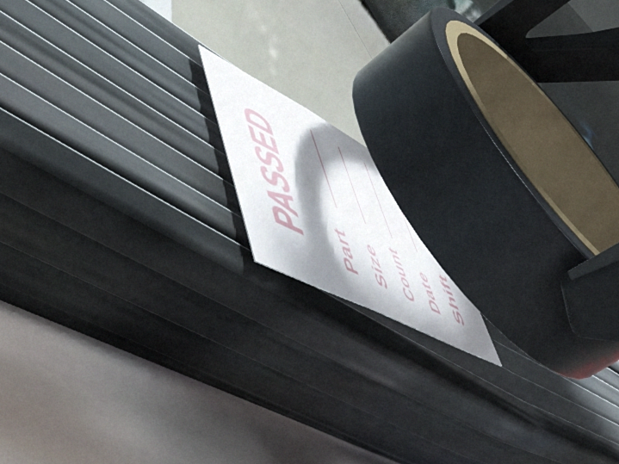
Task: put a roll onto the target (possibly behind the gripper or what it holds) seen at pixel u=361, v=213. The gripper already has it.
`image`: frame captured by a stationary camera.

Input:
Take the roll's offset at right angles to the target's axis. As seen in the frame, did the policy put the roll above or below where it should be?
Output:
Below

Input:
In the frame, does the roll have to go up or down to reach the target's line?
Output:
It has to go up in the frame.

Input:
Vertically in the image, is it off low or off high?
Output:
Low

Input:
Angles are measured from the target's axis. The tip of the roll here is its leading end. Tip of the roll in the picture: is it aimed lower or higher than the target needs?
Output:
lower

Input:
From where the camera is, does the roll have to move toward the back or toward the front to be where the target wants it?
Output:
front
